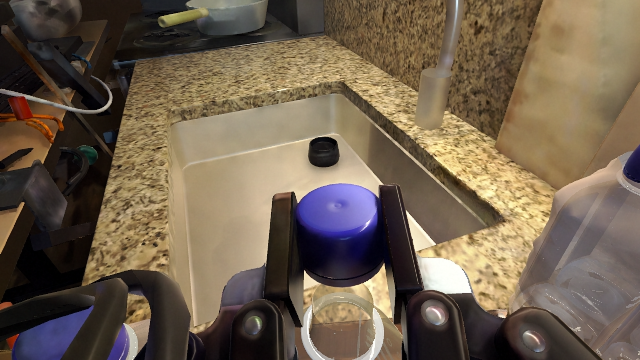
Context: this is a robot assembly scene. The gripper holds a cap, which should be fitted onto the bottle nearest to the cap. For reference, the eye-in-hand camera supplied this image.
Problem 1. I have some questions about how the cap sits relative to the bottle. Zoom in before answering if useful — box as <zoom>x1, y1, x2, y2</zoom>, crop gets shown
<zoom>210, 110, 420, 320</zoom>
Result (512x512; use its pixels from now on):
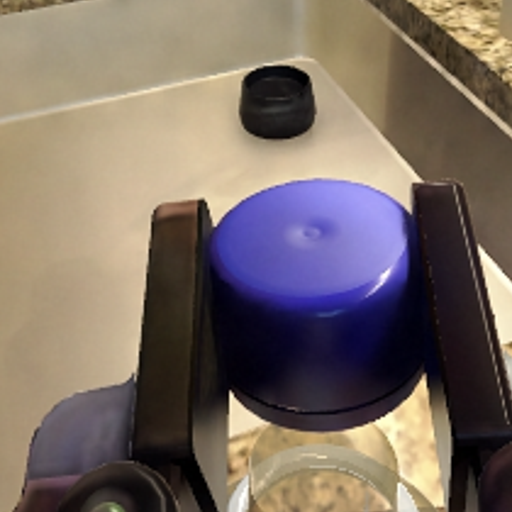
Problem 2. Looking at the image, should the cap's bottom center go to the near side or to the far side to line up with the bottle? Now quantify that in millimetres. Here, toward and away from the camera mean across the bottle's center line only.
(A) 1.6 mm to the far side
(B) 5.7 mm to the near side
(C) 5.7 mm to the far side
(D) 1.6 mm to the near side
B
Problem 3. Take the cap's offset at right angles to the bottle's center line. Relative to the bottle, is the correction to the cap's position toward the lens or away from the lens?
Toward the lens
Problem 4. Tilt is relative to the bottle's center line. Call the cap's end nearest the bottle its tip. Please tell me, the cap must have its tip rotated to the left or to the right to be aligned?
To the left.
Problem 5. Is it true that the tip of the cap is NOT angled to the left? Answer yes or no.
yes
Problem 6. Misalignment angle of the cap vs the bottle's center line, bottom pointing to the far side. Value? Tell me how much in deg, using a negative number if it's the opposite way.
-3.6
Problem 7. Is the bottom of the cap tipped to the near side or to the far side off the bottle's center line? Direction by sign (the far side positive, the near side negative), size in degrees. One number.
-3.6
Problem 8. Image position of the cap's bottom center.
(323, 353)
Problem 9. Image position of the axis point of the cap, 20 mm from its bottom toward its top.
(312, 243)
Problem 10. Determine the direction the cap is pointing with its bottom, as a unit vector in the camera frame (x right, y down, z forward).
[0.10, 0.84, 0.54]
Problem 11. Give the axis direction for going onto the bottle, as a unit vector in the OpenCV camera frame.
[0.04, 0.80, 0.60]
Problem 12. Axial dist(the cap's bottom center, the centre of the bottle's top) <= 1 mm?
No
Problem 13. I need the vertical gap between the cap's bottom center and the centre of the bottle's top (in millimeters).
19.1 mm
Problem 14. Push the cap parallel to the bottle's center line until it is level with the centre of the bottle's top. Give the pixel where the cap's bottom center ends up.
(322, 434)
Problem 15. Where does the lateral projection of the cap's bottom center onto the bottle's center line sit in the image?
(323, 385)
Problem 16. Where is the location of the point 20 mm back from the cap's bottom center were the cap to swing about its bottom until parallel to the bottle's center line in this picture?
(323, 249)
